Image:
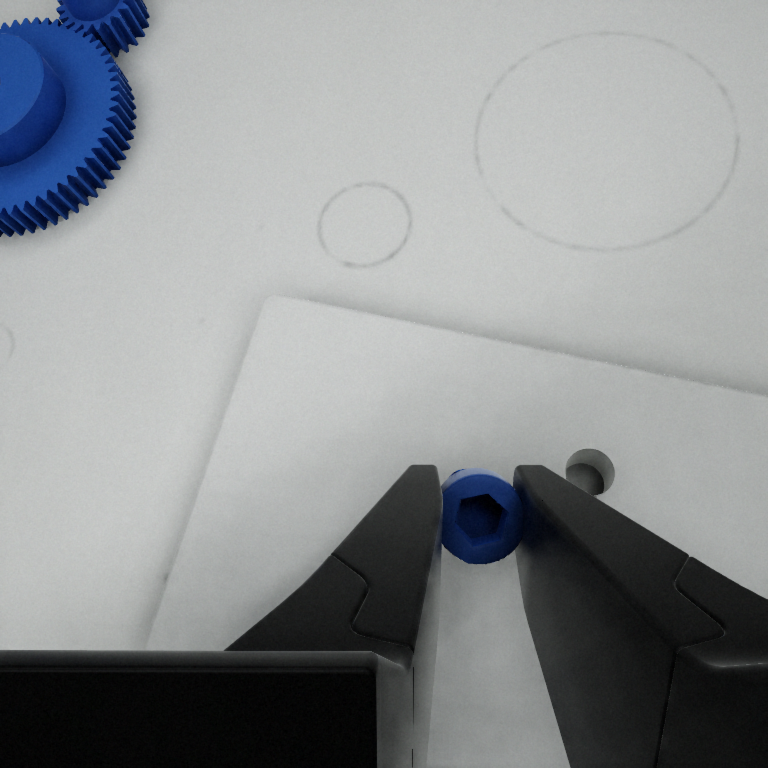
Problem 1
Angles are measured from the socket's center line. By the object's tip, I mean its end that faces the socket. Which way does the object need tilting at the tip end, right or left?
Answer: Right
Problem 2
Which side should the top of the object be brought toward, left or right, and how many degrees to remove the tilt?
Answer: Left, 6°
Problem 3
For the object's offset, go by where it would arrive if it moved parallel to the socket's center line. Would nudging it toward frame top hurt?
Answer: No
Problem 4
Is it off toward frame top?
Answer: No
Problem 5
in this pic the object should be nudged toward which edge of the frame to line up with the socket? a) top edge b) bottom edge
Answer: a
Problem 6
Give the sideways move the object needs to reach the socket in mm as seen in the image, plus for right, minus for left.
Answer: +23 mm
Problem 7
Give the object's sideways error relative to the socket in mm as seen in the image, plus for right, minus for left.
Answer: -23 mm
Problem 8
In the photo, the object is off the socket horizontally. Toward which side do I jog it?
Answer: The right side
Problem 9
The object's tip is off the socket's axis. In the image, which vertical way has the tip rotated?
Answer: Up
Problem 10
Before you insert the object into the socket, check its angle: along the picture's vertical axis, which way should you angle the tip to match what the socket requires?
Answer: Down
